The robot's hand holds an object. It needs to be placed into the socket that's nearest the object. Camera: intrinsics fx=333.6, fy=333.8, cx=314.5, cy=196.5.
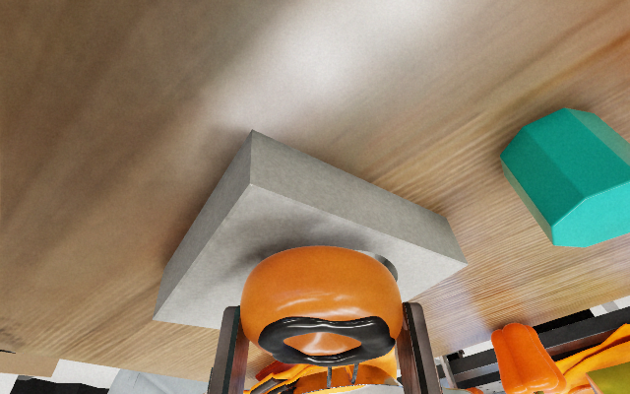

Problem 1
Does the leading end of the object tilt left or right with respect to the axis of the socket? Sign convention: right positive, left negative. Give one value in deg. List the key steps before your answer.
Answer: Leading end at (321, 280)
20 mm back along its center line: (322, 330)
If it were straight, that would be at (327, 329)
The difference has a component of 5.4 px left
At about 2.74 px/mm, that's 5.4 / 2.74 = 2.0 mm
Its tail end leans asin(2.0 / 20) = 6° that way, so its leading end points right
Answer: 6
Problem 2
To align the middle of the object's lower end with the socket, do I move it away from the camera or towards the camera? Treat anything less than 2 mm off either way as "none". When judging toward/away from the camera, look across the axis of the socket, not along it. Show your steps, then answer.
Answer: Leading end at (321, 280), socket at (334, 286)
Gap along the axis ≈ 9.4 mm
Pushed straight in, it lands at (318, 260)
Its miss has a component of 27.7 px towards the camera
Scale that way ≈ 1.12 px/mm
Offset = 27.7 / 1.12 = 24.7 mm
Answer: away
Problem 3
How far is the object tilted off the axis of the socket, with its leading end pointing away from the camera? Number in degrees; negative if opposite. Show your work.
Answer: If it were straight, the object would be seen about 62° from end-on
It's seen about 63° from end-on
Its tail end leans 63 - 62 = 1° away from the camera, so its leading end points towards the camera
Answer: -1
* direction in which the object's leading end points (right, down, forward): [-0.01, -0.75, 0.66]
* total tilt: 6°
